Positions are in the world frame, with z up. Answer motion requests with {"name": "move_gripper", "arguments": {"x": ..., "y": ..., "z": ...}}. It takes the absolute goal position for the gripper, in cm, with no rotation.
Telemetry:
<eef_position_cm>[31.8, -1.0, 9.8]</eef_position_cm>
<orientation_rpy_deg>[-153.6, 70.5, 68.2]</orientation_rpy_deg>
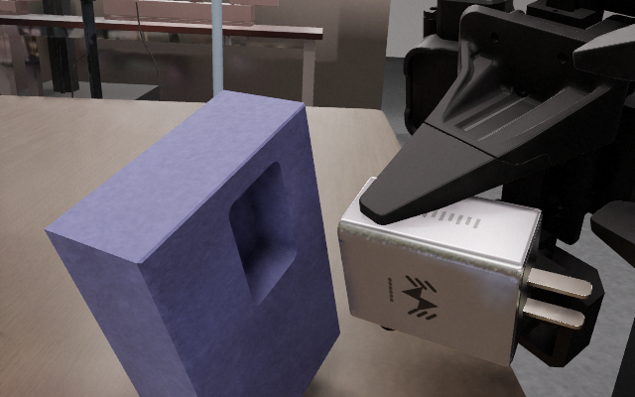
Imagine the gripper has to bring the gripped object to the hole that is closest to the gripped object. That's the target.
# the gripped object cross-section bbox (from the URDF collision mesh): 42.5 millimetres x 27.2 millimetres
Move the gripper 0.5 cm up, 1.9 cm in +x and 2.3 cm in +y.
{"name": "move_gripper", "arguments": {"x": 33.7, "y": 1.3, "z": 10.3}}
